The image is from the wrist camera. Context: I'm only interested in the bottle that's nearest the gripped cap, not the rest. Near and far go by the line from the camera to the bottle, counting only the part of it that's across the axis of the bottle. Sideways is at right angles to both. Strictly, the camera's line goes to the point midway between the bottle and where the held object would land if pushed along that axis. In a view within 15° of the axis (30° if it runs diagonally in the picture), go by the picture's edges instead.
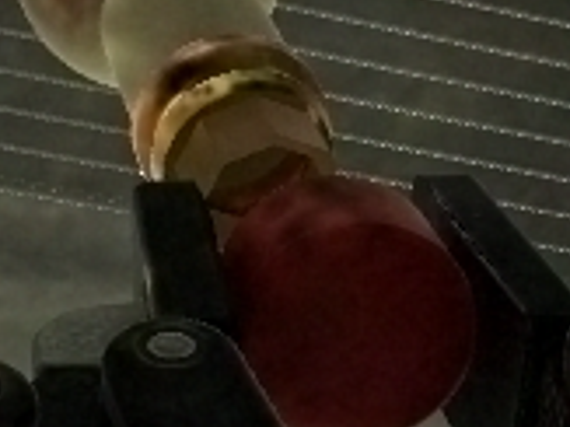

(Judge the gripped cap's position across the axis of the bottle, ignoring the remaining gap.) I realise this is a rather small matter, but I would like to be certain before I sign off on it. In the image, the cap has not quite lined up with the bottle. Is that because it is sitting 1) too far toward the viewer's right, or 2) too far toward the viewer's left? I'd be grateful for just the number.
1
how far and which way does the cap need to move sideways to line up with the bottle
2.2 mm left
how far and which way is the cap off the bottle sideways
2.2 mm right
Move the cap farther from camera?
Yes
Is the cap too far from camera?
No
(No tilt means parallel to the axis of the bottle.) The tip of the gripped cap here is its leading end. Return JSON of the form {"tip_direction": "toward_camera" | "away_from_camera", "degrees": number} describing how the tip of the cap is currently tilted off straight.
{"tip_direction": "away_from_camera", "degrees": 10}
